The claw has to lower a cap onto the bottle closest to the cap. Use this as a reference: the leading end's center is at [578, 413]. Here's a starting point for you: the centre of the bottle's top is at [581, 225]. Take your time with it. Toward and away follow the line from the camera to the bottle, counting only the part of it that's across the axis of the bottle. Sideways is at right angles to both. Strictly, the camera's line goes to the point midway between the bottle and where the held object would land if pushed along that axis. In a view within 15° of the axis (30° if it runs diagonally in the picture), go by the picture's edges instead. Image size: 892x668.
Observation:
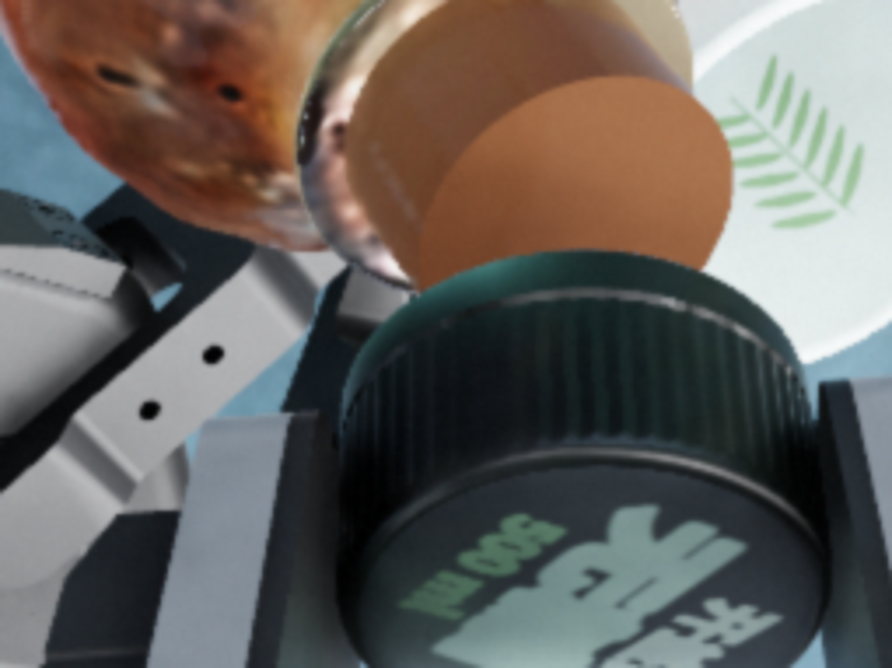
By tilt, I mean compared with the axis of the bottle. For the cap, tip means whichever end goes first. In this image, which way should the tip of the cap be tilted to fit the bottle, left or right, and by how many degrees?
Left, 22 degrees
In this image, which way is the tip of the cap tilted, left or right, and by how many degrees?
Right, 22 degrees
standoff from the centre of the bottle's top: 16.5 mm
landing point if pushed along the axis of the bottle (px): [489, 273]
